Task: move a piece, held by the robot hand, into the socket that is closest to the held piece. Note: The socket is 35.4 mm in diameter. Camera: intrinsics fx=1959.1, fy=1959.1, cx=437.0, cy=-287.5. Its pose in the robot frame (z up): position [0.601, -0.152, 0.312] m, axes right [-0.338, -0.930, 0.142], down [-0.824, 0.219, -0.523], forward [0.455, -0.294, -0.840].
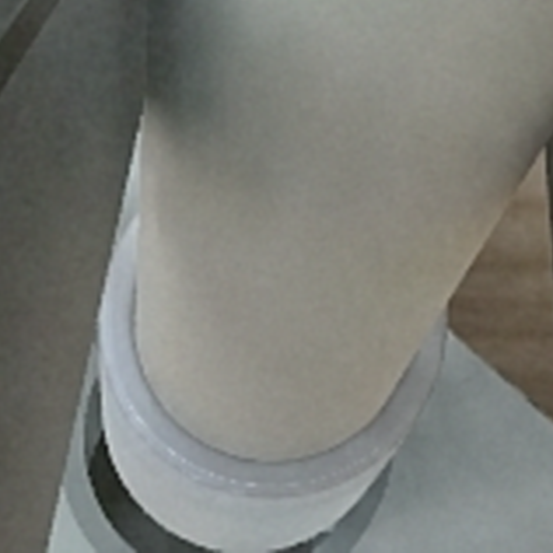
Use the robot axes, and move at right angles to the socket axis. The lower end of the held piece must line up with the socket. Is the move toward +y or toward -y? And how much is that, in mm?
1.1 mm +y
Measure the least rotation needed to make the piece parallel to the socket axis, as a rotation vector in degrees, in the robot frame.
[1, 2, 0]
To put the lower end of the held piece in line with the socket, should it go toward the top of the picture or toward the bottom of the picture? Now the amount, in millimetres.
0.8 mm up
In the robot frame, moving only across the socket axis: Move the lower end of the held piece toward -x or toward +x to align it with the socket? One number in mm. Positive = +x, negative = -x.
1.2
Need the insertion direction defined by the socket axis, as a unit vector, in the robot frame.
[0.00, 0.00, -1.00]
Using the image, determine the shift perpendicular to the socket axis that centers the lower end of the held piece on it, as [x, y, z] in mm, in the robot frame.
[1.2, 1.1, 0.0]
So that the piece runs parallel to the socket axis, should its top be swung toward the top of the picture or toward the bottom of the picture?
up
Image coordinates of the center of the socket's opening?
[228, 428]
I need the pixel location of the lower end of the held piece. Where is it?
[249, 396]
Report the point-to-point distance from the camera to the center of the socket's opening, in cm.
26.1 cm
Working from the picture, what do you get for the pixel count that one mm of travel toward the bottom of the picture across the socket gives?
8.4
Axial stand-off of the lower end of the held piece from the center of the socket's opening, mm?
Can't tell exactly when looking along the axis: roughly 9 to 36 mm. A look from the side would help.
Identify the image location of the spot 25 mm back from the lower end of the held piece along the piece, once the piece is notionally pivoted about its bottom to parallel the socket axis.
[264, 342]
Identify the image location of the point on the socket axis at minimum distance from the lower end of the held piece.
[237, 389]
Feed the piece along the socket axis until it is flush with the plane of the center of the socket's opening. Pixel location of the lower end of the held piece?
[239, 435]
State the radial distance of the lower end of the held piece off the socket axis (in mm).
1.6
